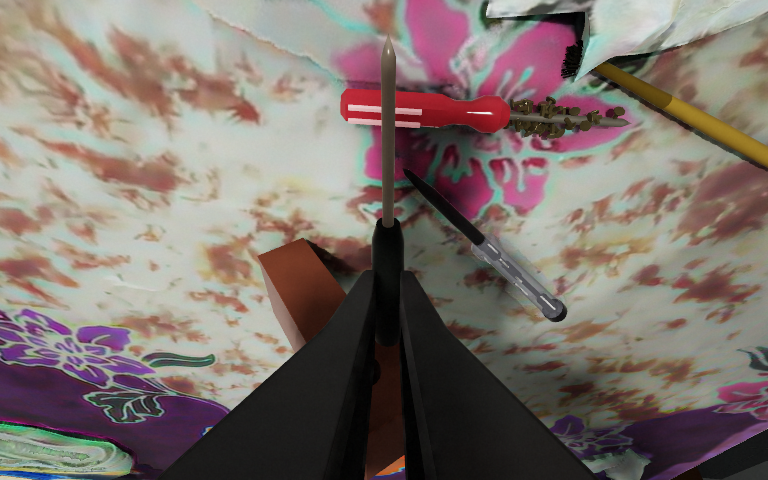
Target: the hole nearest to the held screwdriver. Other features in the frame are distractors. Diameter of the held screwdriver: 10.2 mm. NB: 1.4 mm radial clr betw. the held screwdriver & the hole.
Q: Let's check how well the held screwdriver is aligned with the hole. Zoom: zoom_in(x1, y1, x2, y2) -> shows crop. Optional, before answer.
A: zoom_in(300, 270, 470, 440)
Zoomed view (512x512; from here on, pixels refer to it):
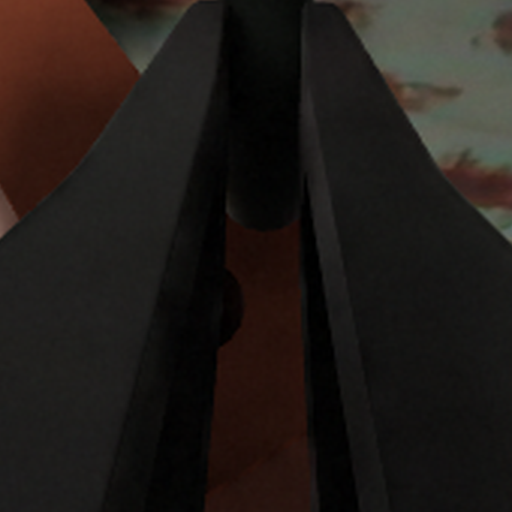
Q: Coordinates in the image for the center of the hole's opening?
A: (192, 305)
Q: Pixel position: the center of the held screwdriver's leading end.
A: (264, 203)
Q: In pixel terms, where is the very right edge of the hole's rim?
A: (245, 304)
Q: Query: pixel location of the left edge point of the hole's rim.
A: (138, 305)
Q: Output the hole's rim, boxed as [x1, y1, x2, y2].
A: [138, 257, 245, 356]
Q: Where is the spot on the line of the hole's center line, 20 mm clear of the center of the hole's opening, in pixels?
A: (188, 216)
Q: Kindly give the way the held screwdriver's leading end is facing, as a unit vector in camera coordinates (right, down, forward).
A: [0.01, 0.73, 0.68]
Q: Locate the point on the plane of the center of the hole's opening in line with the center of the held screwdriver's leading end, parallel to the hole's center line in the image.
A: (260, 318)
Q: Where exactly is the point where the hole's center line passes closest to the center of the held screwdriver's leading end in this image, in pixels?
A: (187, 189)
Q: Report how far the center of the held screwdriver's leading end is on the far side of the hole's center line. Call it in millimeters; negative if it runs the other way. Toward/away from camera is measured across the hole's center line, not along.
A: -1.8
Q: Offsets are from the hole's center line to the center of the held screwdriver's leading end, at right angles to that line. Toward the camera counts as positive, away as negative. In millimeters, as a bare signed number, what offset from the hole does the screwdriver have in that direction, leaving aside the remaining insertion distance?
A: 1.8
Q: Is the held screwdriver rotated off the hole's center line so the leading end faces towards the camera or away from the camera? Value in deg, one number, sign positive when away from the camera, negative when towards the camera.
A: -1
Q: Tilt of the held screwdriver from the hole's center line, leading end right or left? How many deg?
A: right, 1 degree
